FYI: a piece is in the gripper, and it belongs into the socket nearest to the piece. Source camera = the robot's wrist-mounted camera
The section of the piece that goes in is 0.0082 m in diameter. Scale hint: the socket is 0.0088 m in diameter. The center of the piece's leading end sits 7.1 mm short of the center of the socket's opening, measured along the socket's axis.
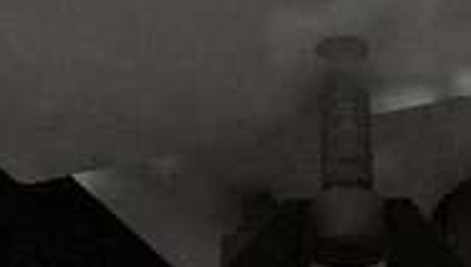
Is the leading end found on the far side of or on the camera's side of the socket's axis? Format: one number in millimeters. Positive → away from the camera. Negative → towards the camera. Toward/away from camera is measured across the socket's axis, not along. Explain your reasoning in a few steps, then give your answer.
Leading end at (345, 96), socket at (342, 51)
Gap along the axis ≈ 7.1 mm
Pushed straight in, it lands at (343, 61)
Its miss has a component of 10.4 px away from the camera
Scale that way ≈ 3.29 px/mm
Offset = 10.4 / 3.29 = 3.2 mm
=> 3.2
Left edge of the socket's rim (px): (315, 52)
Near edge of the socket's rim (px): (341, 36)
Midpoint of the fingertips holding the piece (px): (354, 214)
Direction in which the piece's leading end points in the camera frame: [-0.01, -0.77, 0.63]
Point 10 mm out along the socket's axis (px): (344, 101)
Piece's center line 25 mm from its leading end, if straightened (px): (350, 234)
